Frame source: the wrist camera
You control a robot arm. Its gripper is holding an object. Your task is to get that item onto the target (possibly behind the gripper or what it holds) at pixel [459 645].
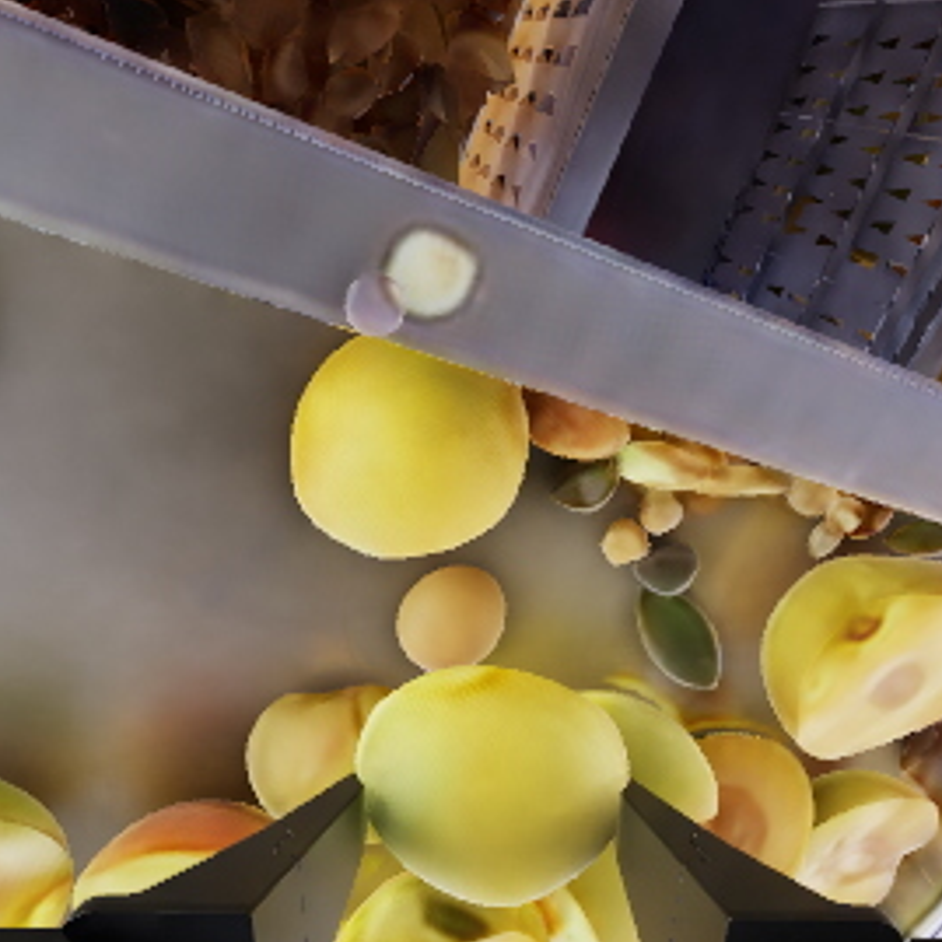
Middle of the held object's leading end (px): [491, 770]
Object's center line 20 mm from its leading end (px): [490, 826]
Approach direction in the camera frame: [-0.24, -0.55, 0.80]
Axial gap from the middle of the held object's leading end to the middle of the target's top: 41.7 mm
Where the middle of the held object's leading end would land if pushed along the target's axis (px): [461, 664]
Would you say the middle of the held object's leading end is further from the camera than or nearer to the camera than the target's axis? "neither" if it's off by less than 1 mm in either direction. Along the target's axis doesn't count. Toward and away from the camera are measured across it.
Further
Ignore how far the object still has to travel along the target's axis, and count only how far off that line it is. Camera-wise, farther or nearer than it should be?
Farther
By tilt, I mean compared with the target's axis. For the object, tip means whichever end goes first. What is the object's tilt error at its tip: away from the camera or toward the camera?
The tip is off by 10° away from the camera.
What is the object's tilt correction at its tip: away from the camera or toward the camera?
The tip needs 10° toward the camera.
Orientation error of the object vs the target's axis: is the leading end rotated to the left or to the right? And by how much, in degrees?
10° right
